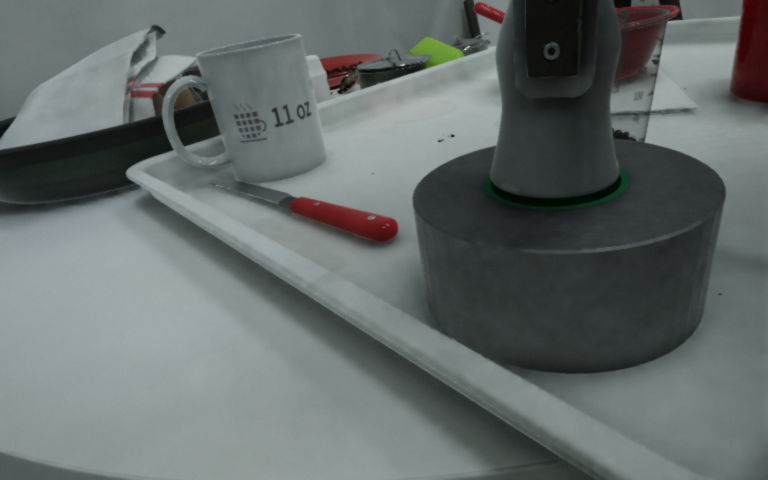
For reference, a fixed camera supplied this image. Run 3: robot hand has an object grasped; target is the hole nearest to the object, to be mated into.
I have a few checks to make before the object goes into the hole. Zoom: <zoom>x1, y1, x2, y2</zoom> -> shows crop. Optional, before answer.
<zoom>430, 0, 690, 260</zoom>
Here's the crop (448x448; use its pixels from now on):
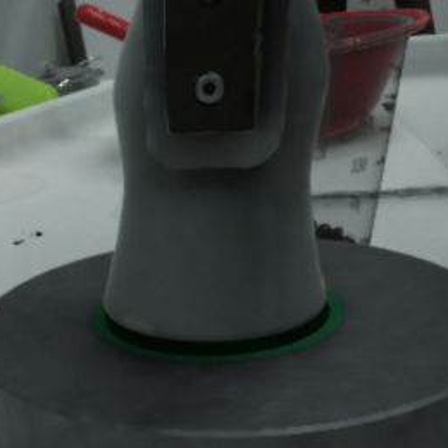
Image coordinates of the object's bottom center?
(210, 299)
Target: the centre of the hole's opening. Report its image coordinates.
(212, 310)
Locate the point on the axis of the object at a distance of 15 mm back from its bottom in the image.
(212, 231)
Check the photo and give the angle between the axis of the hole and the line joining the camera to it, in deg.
68°
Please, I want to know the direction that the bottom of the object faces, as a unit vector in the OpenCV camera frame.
[0.14, 0.87, 0.47]
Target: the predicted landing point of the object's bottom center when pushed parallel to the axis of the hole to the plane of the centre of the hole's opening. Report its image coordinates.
(210, 312)
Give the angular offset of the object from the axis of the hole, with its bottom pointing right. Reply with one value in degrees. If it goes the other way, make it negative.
-1
